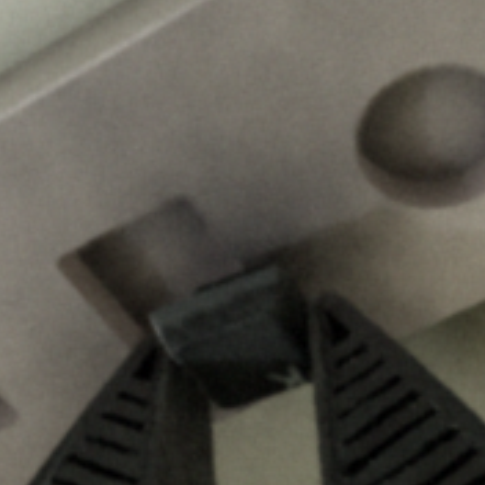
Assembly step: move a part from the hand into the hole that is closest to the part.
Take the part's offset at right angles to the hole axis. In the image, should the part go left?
Yes
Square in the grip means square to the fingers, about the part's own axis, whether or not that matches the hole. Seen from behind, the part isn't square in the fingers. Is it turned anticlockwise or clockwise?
anticlockwise
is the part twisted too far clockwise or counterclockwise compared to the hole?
clockwise
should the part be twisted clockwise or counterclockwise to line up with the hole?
counterclockwise
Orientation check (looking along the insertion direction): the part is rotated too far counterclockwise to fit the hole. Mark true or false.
False
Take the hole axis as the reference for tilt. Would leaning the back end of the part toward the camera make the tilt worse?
No
